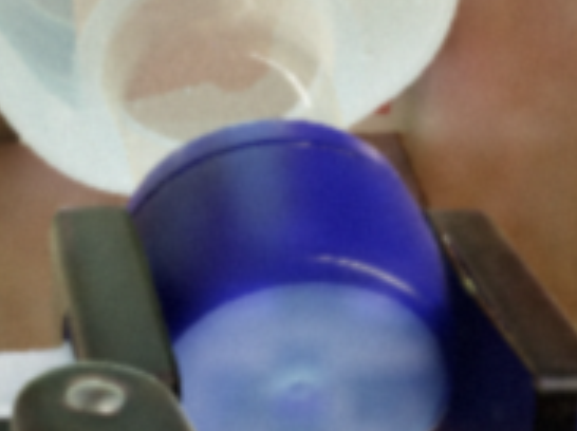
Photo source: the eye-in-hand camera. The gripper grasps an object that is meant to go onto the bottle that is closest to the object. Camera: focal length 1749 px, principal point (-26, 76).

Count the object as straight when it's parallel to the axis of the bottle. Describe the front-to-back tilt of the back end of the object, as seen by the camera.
Leaning away from the camera

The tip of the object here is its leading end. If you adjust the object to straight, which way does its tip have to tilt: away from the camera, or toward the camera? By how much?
Away from the camera, 6 degrees

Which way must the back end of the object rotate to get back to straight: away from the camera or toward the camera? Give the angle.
Toward the camera, 6°
